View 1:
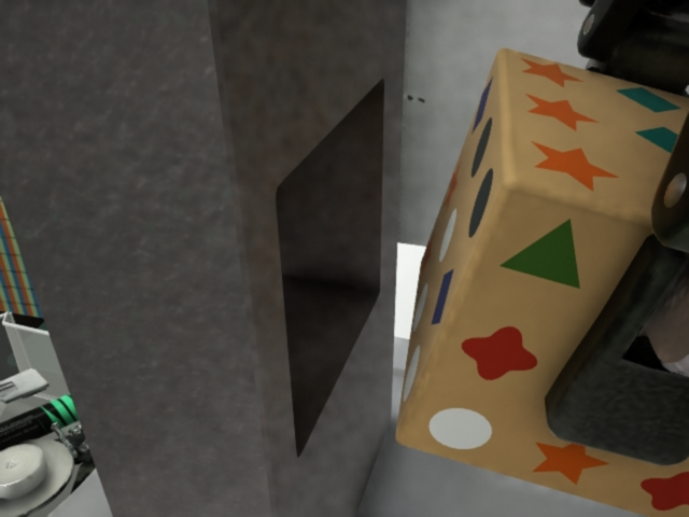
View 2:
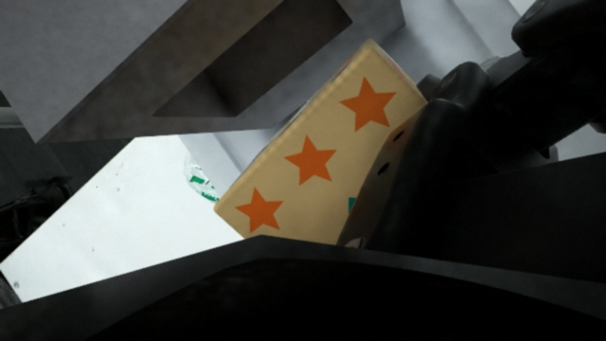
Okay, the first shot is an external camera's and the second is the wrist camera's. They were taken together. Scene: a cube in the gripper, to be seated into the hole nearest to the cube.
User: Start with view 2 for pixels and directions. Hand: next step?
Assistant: Swing the cube's tail end 11.2 deg left and 11.3 deg to the near side, pivoting on its leading end. Turn it 2.1 deg clockwise, as seen from its tail end. Move the cube 8.0 mm to the far side. Then guide it straight in.
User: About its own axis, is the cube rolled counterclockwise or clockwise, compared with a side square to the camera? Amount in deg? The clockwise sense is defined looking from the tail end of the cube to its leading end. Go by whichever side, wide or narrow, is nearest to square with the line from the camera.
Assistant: Counterclockwise, 13.7 deg
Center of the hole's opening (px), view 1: (343, 257)
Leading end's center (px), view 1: (447, 235)
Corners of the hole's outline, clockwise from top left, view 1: (384, 75), (380, 293), (297, 461), (274, 189)
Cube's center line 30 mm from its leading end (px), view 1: (599, 277)
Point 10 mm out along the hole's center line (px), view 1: (390, 265)
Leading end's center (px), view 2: (300, 111)
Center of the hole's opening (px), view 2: (265, 63)
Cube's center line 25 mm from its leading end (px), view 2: (358, 168)
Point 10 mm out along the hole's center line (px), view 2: (283, 88)
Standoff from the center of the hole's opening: 20.7 mm
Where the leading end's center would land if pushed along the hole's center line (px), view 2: (261, 56)
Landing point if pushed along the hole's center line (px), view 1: (346, 219)
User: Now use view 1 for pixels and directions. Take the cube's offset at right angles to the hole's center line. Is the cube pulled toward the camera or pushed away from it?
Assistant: pulled
